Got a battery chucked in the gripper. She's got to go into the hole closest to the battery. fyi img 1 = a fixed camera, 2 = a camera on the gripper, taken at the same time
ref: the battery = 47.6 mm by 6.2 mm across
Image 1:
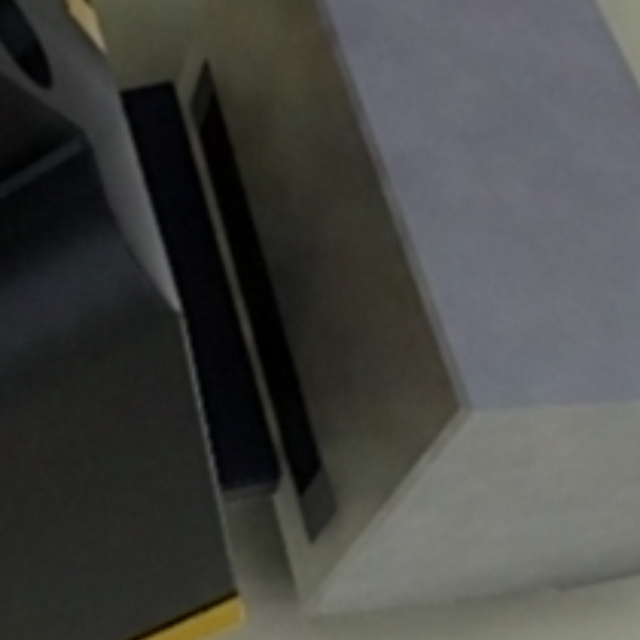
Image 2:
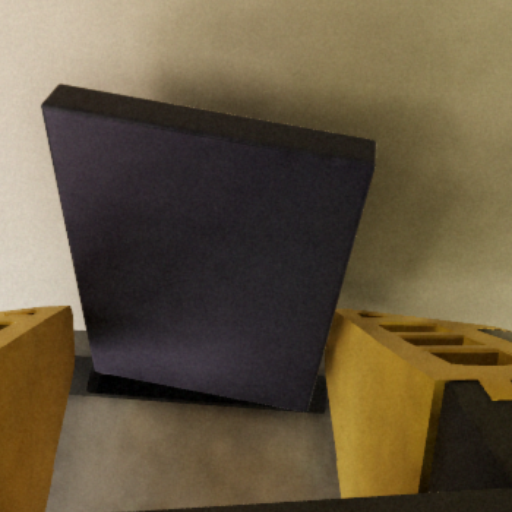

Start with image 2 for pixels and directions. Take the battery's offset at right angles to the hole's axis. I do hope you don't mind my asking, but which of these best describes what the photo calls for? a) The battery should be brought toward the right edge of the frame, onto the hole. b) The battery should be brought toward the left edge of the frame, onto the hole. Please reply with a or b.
b
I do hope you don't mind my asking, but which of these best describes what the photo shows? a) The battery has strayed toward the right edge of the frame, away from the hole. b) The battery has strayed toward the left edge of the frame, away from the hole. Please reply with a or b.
a
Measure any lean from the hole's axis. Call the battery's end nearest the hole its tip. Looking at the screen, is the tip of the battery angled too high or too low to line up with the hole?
Too low
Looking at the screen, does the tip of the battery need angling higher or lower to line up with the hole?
Higher
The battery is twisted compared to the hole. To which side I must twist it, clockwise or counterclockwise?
Counterclockwise
